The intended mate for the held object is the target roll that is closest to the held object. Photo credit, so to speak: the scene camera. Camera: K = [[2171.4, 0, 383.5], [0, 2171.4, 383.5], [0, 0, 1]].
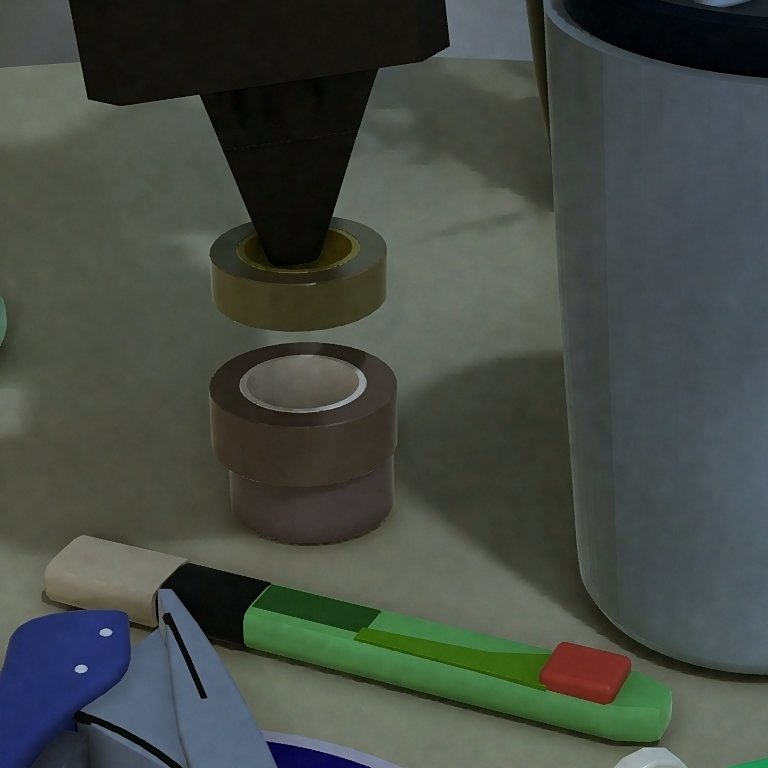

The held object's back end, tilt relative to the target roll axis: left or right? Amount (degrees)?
0.5° left

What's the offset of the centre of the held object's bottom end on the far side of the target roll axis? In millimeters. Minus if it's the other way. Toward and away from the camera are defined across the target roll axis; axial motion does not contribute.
4

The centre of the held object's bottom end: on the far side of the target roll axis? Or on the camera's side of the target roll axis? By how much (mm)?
4 mm to the far side
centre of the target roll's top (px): (302, 382)
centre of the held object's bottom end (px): (299, 295)
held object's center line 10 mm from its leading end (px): (298, 252)
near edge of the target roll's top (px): (304, 427)
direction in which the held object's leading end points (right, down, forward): [0.02, 0.89, 0.45]
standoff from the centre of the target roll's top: 19 mm
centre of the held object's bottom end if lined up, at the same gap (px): (300, 302)
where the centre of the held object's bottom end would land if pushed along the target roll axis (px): (302, 374)
